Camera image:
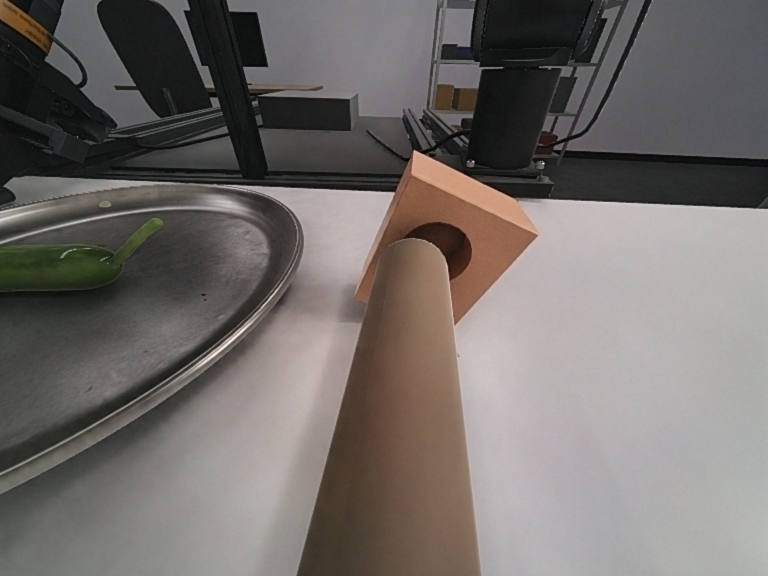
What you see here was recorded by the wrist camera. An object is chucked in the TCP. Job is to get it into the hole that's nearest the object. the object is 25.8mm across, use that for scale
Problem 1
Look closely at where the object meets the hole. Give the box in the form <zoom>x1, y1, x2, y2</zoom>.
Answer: <zoom>220, 160, 610, 550</zoom>
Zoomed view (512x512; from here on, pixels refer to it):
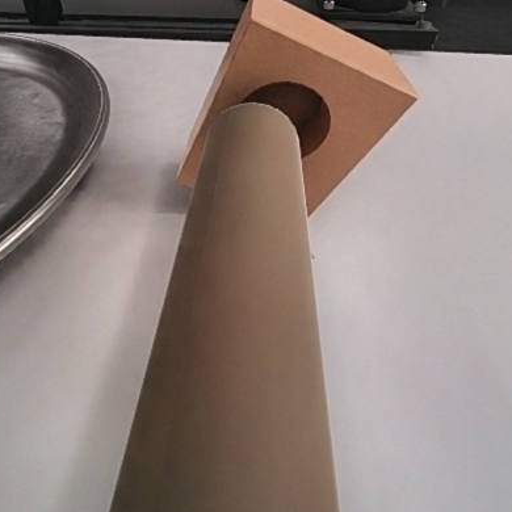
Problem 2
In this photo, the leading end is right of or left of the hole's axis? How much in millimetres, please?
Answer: 8.6 mm left
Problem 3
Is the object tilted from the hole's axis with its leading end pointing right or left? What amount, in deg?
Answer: 1° right
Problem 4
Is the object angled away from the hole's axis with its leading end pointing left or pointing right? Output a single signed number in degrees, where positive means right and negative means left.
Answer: +1
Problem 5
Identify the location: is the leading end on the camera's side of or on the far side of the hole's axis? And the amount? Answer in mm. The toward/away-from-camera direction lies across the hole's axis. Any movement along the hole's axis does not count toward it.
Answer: 1.4 mm to the camera's side
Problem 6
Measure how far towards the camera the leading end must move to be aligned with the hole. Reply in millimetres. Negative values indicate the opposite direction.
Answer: -1.4
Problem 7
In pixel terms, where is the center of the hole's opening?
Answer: (281, 125)
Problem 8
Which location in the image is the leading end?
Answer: (252, 139)
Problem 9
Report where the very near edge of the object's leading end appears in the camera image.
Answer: (250, 100)
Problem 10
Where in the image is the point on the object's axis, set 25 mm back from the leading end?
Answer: (247, 199)
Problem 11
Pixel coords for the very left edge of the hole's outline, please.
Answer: (233, 126)
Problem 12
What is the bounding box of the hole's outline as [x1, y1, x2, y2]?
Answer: [233, 81, 331, 162]
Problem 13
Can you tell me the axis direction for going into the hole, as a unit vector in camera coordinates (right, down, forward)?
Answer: [0.11, -0.64, 0.76]
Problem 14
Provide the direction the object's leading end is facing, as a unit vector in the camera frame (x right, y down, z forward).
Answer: [0.13, -0.63, 0.77]
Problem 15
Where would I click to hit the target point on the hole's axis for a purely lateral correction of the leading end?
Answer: (282, 142)
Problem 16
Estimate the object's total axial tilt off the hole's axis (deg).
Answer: 1
